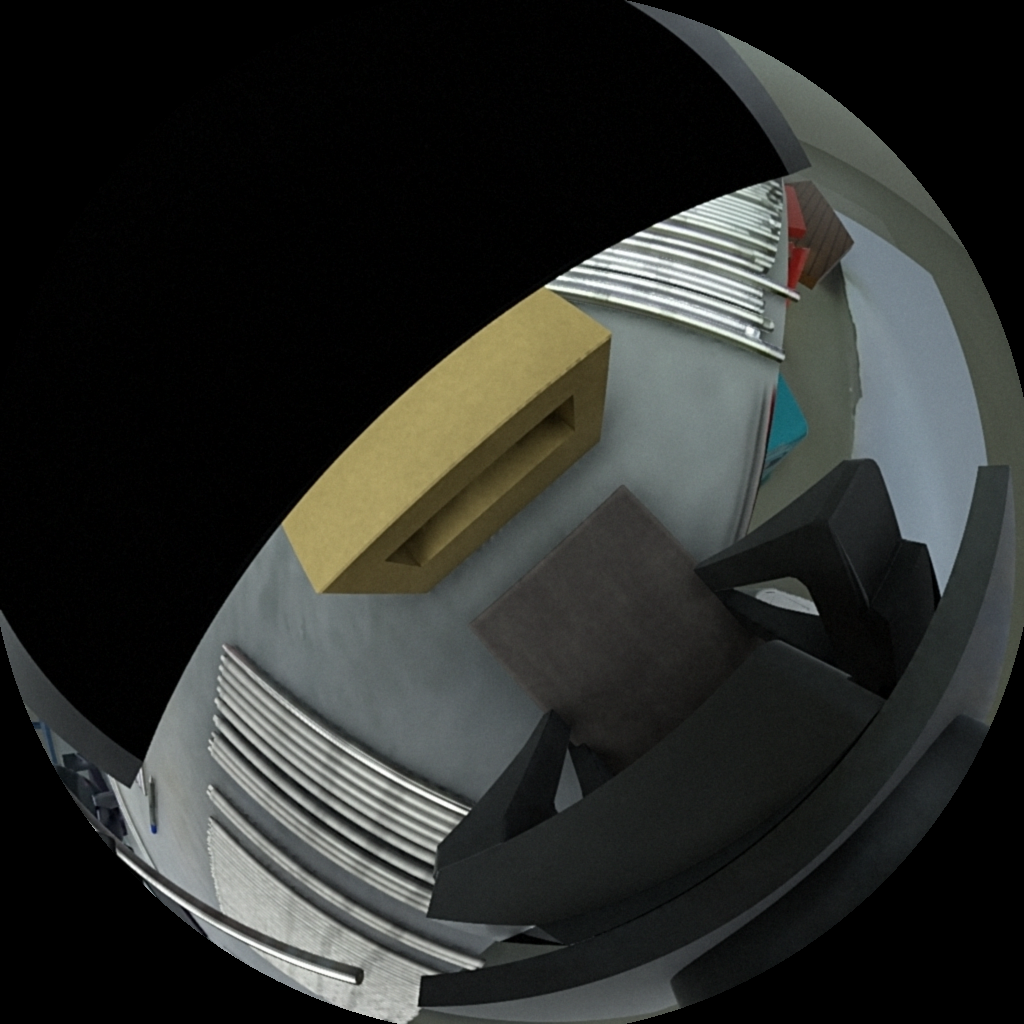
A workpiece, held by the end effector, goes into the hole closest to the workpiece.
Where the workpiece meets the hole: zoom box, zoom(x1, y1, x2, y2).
zoom(290, 280, 850, 840)
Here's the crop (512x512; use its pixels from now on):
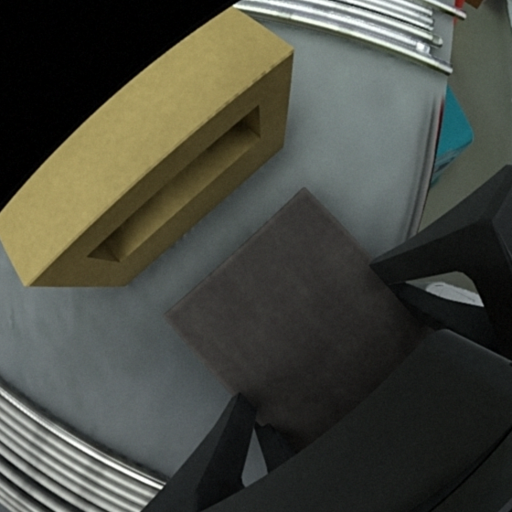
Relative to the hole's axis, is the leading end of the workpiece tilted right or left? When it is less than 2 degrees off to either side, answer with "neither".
neither
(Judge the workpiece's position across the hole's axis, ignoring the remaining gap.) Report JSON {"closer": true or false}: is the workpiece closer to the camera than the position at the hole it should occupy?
{"closer": false}
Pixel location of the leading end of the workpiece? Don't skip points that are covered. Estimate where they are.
(236, 254)
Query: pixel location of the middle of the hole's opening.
(181, 191)
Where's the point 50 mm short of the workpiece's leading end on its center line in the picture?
(323, 349)
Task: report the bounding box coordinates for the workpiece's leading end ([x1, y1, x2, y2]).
[161, 185, 304, 315]
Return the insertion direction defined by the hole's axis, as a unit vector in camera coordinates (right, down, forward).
[-0.64, -0.72, 0.27]
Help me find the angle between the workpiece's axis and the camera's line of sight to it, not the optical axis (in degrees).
83 degrees
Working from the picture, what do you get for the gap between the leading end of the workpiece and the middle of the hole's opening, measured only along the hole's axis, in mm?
24.8 mm
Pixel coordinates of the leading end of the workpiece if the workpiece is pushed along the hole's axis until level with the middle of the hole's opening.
(195, 208)
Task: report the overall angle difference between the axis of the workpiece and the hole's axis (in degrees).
1 degree
